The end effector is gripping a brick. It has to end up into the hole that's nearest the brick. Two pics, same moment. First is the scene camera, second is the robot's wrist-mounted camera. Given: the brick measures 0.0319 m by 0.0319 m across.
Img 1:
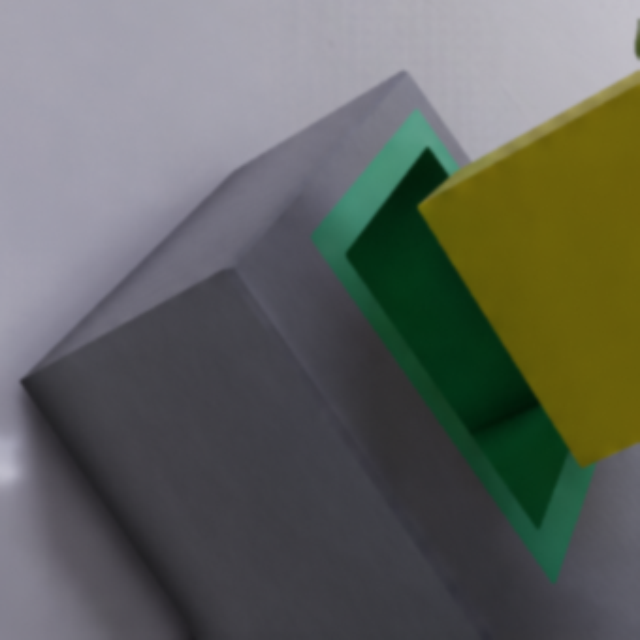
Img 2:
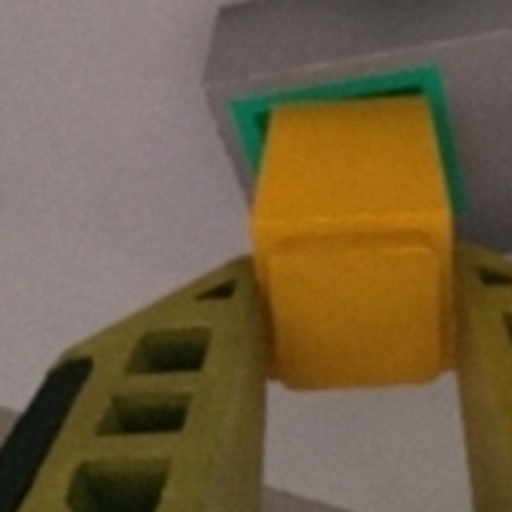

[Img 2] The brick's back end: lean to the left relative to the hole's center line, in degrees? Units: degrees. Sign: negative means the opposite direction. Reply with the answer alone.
1
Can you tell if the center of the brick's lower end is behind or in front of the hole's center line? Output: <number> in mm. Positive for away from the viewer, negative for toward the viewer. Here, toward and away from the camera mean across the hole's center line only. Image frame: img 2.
-2
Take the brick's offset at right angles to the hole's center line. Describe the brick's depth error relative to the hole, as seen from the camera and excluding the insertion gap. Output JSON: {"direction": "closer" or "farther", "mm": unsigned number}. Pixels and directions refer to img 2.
{"direction": "closer", "mm": 2}
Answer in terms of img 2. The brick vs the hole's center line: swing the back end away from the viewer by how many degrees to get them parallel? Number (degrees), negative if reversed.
12
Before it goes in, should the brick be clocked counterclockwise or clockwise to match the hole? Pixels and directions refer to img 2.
counterclockwise
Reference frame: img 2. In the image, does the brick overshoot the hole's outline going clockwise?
Yes.
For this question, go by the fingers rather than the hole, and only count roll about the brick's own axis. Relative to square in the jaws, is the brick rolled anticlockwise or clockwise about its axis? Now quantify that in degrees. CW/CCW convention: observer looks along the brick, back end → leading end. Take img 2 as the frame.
anticlockwise, 1°
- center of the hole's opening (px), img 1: x=478, y=322
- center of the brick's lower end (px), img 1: x=512, y=307
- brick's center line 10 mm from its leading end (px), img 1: x=592, y=266
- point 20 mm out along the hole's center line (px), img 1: x=636, y=249
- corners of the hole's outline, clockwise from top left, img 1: x=427, y=145, x=594, y=381, x=538, y=531, x=344, y=254
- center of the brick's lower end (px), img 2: x=354, y=166
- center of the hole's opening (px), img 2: x=353, y=160
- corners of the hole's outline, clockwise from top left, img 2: x=252, y=113, x=421, y=83, x=445, y=203, x=293, y=228
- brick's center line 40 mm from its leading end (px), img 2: x=356, y=307
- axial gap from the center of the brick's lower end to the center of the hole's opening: 4 mm
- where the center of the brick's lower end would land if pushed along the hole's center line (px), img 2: x=354, y=154
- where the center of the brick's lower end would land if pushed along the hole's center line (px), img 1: x=484, y=319
